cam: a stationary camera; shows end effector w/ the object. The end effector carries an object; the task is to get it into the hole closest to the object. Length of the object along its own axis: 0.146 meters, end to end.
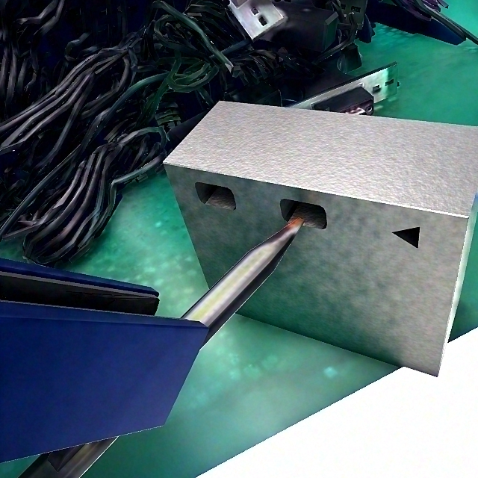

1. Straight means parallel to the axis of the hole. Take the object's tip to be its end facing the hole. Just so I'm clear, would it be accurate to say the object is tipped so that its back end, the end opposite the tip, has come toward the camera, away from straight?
No

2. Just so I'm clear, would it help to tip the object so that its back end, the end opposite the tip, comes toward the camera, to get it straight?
Yes

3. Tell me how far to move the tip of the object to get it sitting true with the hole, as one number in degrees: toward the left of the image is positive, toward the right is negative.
11.8°

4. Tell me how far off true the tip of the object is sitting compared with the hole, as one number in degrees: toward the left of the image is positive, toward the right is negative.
-11.8°
